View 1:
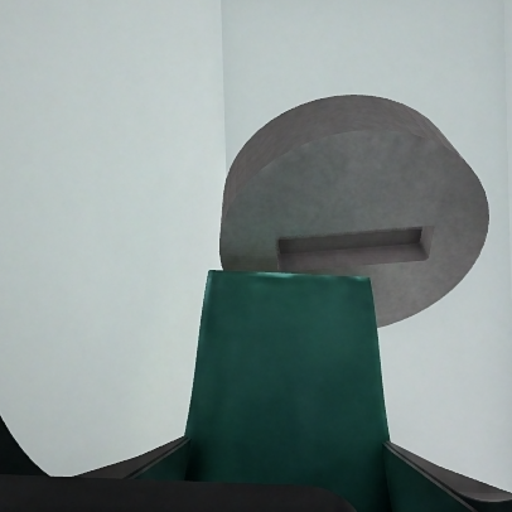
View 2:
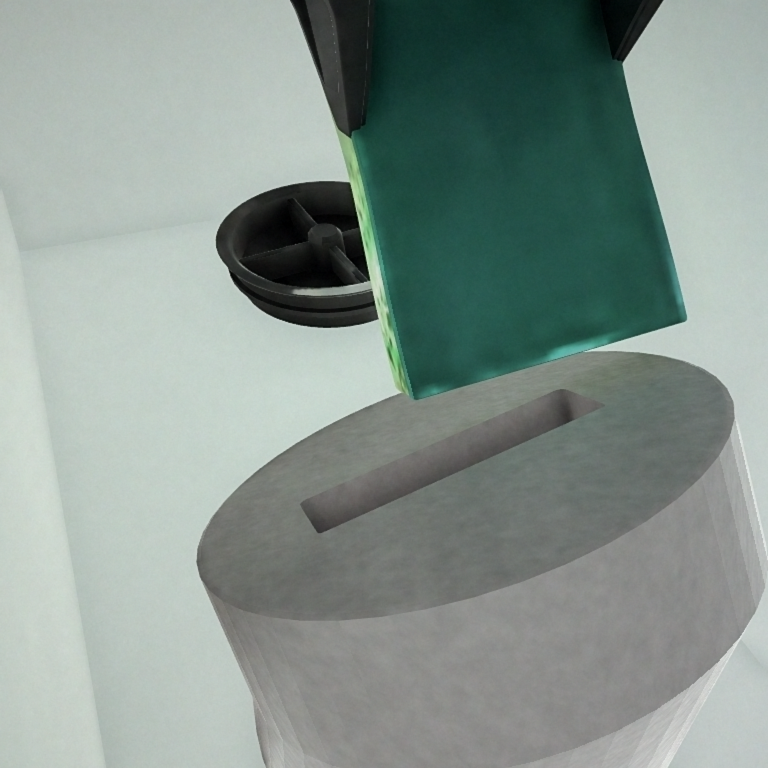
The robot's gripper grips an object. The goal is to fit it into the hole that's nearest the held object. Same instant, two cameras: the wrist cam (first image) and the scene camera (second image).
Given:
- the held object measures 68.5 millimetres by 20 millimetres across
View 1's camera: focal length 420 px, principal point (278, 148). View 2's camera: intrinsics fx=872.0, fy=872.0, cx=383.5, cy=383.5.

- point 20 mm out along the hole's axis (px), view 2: (423, 373)
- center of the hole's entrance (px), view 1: (354, 249)
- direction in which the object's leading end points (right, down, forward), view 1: [0.03, -0.61, 0.79]
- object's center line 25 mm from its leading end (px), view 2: (515, 256)
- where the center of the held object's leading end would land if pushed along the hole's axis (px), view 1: (286, 269)
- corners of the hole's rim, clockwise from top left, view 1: (276, 237), (434, 225), (428, 260), (278, 272)
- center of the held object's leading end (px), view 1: (288, 286)
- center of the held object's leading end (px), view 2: (539, 358)
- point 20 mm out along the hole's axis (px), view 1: (365, 284)
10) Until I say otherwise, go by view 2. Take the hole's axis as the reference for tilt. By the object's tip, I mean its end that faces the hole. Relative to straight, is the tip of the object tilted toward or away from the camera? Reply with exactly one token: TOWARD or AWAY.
TOWARD
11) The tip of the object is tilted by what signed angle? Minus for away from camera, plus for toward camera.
+8.5°
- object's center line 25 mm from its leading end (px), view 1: (287, 342)
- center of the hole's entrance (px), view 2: (450, 454)
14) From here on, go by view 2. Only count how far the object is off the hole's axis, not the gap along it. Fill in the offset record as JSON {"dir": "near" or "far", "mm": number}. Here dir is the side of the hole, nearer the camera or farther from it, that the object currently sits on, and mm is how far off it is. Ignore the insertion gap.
{"dir": "far", "mm": 18.9}
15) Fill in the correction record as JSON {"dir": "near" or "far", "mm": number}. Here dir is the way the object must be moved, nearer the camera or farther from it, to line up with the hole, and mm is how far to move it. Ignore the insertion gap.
{"dir": "near", "mm": 18.9}
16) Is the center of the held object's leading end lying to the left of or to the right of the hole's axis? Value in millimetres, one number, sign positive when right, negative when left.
26.2
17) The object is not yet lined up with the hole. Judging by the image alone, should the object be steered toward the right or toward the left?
Toward the left
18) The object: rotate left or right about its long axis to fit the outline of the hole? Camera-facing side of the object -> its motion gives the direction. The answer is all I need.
right
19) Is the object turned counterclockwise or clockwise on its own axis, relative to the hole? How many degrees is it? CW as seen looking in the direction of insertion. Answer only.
4.0° clockwise
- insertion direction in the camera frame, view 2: [0.32, 0.91, 0.27]
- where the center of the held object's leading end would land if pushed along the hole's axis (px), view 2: (550, 394)
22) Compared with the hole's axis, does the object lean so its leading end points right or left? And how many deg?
3.1° left
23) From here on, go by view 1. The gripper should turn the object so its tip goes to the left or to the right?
So the tip goes to the left.
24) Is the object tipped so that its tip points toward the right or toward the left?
Its tip points toward the right.
